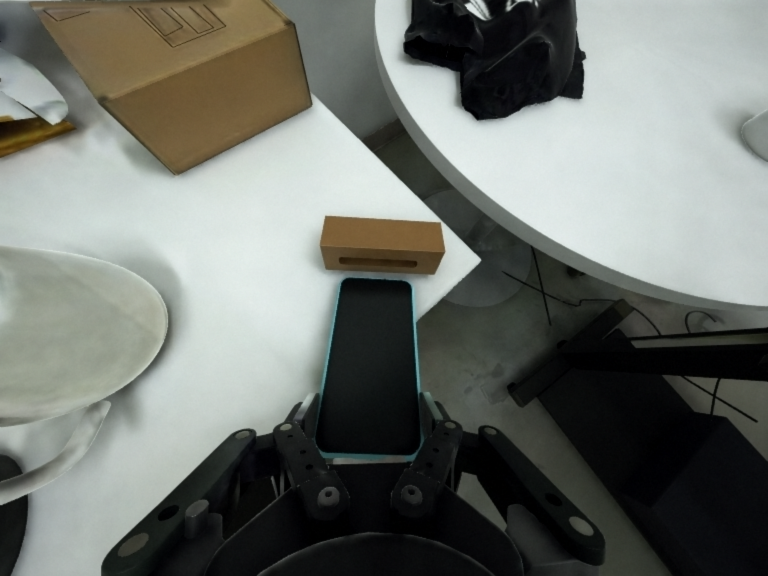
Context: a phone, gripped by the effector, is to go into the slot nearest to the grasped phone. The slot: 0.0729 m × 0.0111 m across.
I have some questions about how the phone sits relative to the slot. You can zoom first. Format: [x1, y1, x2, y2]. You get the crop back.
[240, 220, 550, 530]
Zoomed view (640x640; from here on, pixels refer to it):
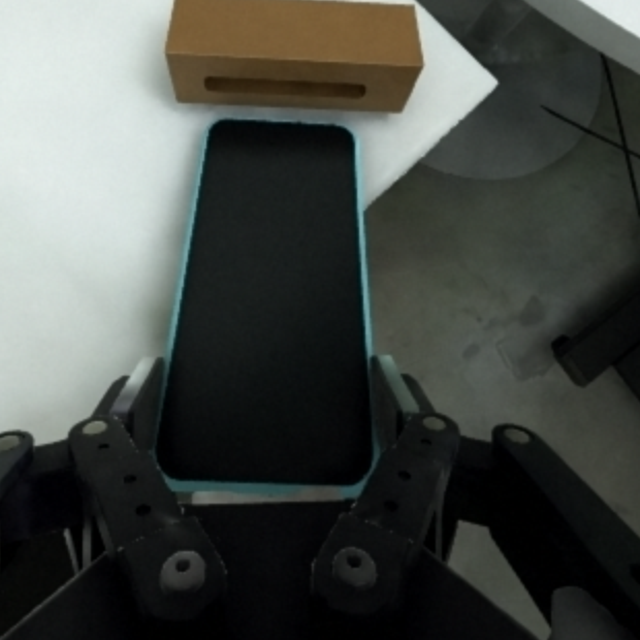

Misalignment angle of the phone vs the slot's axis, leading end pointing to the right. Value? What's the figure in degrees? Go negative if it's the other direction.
+1

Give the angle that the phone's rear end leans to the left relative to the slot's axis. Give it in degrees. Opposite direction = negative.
+1
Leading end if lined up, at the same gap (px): (285, 101)

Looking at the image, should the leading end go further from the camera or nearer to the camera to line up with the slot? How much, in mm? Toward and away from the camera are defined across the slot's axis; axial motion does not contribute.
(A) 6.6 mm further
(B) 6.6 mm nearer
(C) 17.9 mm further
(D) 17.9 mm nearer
D

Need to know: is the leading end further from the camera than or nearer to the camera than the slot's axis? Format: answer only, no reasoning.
Further

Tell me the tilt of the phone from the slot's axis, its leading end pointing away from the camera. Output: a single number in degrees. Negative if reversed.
+5

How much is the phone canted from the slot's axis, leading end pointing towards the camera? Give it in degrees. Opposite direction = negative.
-5
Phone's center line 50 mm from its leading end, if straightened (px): (279, 223)
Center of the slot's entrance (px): (285, 87)
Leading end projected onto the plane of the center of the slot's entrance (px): (282, 110)
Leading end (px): (282, 123)
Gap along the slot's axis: 7.4 mm
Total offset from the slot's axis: 17.9 mm
